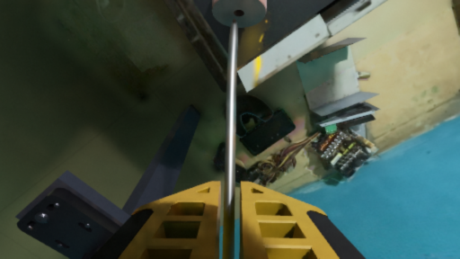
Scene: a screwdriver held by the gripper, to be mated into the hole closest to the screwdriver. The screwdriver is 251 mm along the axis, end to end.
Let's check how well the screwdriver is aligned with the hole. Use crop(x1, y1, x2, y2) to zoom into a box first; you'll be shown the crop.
crop(190, 0, 290, 100)
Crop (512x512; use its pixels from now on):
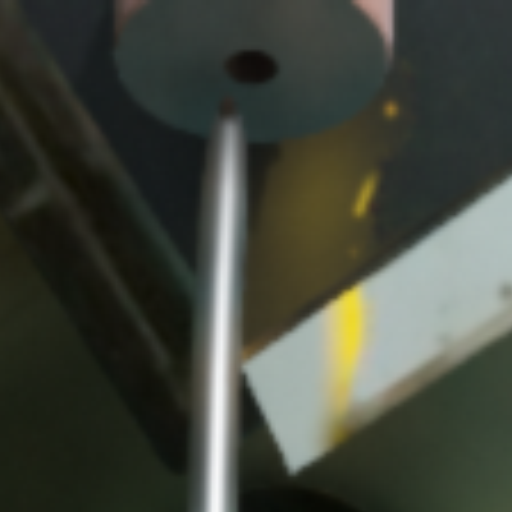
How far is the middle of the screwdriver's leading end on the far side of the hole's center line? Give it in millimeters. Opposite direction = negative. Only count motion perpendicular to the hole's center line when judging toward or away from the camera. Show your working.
Leading end at [228, 100], hole at [251, 68]
Gap along the axis ≈ 2.8 mm
Pushed straight in, it lands at [229, 76]
Its miss has a component of 8.8 px away from the camera
Scale that way ≈ 5.66 px/mm
Offset = 8.8 / 5.66 = 1.6 mm
So: +1.6
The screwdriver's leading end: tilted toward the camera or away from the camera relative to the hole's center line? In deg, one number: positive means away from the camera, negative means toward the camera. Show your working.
If it were straight, the screwdriver would be seen about 59° from end-on
It's seen about 46° from end-on
Its tail end leans 59 - 46 = 13° toward the camera, so its leading end points away from the camera
So: +13
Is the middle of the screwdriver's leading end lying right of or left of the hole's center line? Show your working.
Leading end at [228, 100], hole at [251, 68]
Gap along the axis ≈ 2.8 mm
Pushed straight in, it lands at [229, 76]
Its miss has a component of 21.8 px left
Scale that way ≈ 9.13 px/mm
Offset = 21.8 / 9.13 = 2.4 mm
So: left
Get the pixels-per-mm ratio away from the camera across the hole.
5.7
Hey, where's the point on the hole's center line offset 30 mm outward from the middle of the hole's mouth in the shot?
[240, 339]
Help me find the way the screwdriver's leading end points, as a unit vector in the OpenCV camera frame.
[0.03, -0.96, 0.28]
